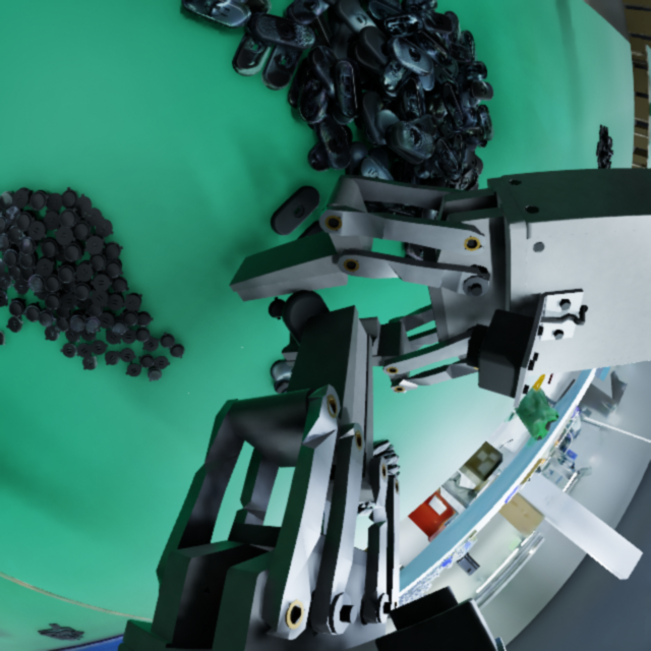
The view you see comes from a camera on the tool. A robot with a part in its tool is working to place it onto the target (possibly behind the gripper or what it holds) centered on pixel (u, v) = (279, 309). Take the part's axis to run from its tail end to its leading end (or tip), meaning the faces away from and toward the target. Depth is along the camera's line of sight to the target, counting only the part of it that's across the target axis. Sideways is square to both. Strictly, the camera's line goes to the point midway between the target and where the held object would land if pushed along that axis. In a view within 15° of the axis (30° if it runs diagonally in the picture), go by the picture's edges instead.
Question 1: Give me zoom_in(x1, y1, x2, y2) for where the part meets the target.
zoom_in(230, 240, 370, 380)
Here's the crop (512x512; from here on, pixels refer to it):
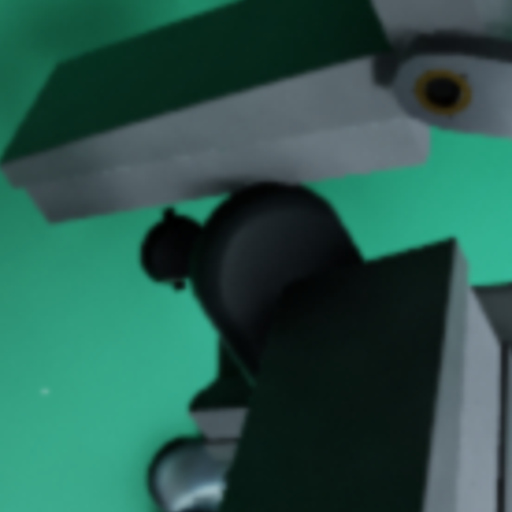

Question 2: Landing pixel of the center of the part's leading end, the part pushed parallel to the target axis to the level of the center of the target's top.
(191, 228)

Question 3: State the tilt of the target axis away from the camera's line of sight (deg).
35

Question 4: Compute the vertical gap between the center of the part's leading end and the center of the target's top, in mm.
34.8

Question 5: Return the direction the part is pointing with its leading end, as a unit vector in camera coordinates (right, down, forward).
[-0.49, -0.38, 0.78]

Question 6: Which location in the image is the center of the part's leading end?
(307, 326)

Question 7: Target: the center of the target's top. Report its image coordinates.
(179, 255)

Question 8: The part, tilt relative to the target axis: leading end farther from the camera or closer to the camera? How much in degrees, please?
5 deg farther

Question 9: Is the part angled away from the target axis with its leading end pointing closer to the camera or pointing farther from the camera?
farther

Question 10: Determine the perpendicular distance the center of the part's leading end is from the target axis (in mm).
4.6
